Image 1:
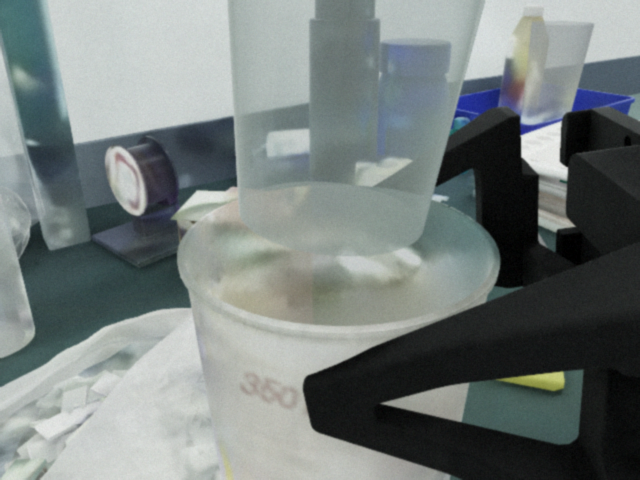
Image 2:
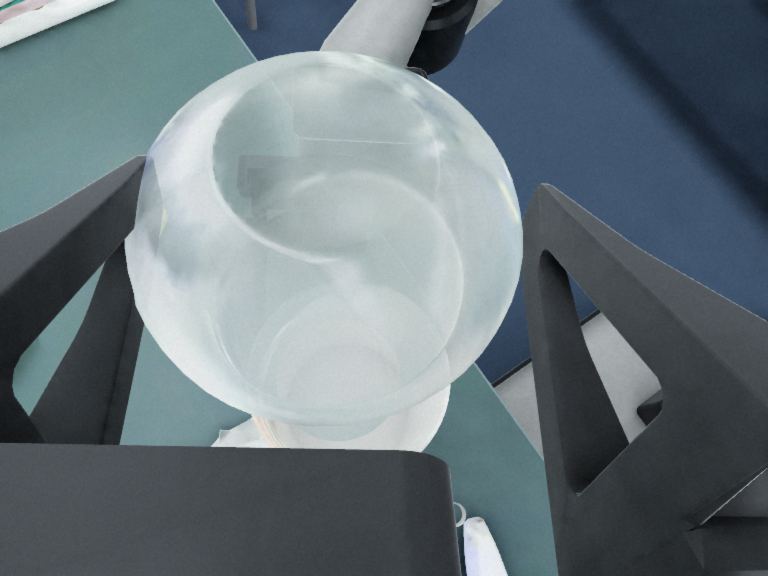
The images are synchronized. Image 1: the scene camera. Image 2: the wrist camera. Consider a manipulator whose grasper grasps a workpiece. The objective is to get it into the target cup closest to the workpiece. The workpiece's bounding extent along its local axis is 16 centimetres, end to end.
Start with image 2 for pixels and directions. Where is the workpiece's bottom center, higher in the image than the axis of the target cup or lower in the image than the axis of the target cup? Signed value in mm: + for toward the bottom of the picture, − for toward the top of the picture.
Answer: 2

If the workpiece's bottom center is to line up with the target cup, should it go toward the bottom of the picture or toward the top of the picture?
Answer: Up

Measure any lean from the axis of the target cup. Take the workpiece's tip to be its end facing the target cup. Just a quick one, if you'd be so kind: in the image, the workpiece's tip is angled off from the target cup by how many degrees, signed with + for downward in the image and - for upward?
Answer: +5°

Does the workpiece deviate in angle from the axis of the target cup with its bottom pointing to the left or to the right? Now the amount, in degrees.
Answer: Right, 1 degree

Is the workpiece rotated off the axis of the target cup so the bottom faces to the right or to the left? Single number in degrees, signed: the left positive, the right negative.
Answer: -1
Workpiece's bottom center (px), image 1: (331, 213)
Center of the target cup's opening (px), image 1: (337, 238)
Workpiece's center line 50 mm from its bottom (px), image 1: (351, 23)
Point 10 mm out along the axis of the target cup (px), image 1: (338, 205)
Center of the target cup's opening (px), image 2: (349, 375)
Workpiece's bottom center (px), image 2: (338, 377)
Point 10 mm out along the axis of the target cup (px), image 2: (349, 372)
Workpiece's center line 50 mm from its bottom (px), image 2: (336, 342)
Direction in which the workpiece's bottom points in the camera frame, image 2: [-0.05, 0.38, 0.92]
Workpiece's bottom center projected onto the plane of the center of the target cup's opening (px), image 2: (338, 379)
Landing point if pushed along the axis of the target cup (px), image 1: (331, 231)
